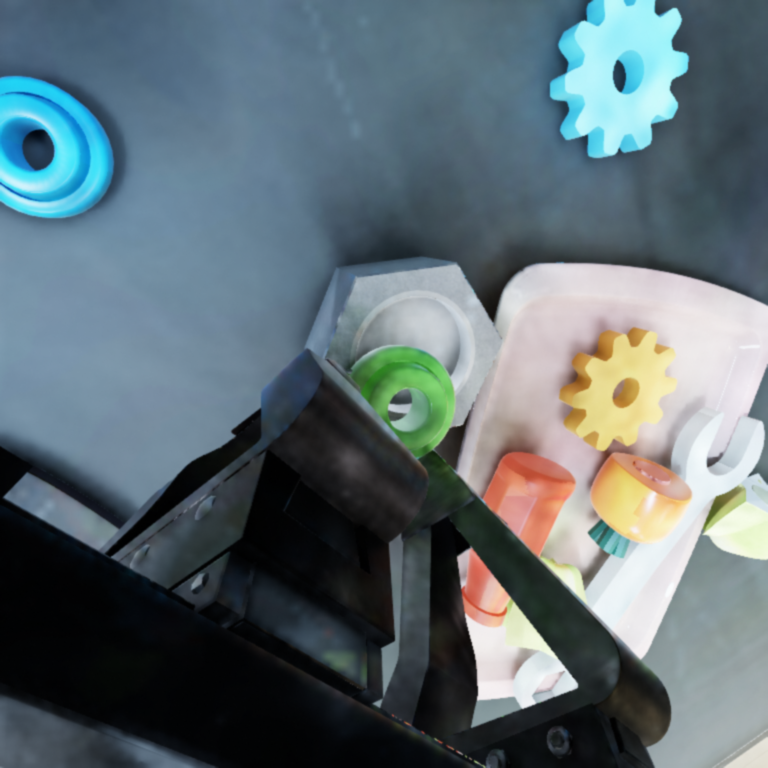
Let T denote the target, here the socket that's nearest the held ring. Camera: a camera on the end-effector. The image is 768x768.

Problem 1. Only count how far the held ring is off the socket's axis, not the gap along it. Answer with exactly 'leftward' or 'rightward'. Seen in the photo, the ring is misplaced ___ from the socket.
leftward
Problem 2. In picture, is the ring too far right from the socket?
No
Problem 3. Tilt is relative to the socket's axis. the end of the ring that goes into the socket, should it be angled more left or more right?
right
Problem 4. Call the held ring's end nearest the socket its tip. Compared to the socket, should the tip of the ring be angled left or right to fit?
Right.
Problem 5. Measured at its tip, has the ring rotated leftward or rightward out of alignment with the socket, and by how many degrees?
Leftward, 3°
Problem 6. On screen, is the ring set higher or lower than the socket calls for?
lower
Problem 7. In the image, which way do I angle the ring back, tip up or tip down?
Tip up
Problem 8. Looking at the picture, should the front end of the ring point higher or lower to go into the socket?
higher
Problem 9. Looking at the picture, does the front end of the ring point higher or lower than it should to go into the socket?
lower
